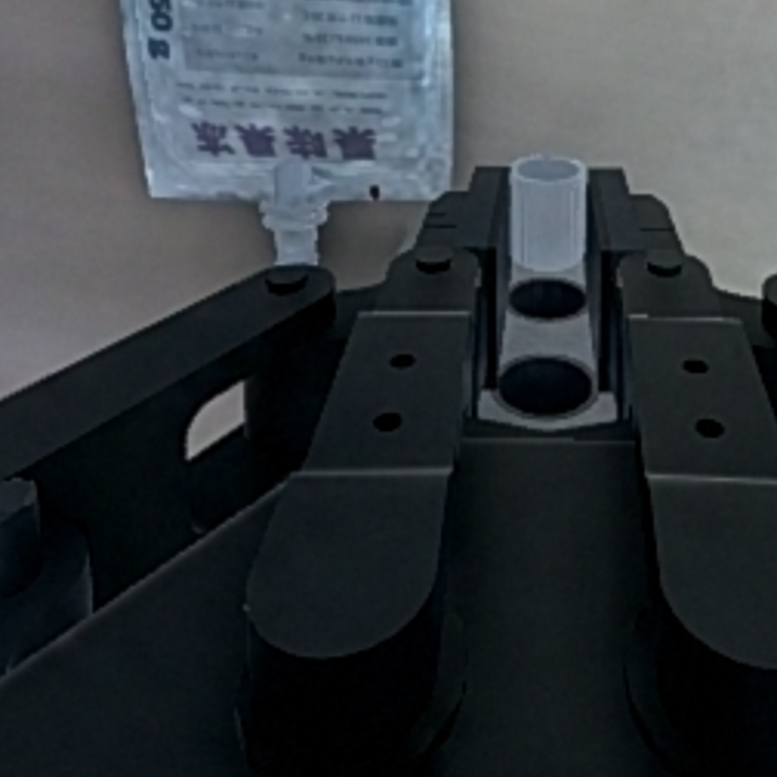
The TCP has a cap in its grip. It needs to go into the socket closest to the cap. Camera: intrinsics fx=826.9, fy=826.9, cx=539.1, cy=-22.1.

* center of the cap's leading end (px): [546, 257]
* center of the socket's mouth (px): [545, 384]
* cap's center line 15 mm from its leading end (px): [547, 179]
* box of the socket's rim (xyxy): [496, 357, 593, 415]
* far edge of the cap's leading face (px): [546, 241]
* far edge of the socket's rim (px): [545, 357]
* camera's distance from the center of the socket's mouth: 17.0 cm
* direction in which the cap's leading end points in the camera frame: [-0.01, 0.99, 0.12]
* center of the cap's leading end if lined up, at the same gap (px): [546, 266]
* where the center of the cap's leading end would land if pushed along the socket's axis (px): [545, 373]
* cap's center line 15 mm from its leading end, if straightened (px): [547, 179]
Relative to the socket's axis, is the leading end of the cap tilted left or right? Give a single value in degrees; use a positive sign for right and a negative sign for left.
0
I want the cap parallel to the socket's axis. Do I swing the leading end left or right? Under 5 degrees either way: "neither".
neither
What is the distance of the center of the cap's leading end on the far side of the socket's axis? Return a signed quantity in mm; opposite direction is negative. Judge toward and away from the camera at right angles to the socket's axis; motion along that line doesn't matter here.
3.7
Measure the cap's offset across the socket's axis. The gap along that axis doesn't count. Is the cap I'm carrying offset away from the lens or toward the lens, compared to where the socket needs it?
It's offset away from the lens.
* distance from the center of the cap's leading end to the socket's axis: 3.7 mm
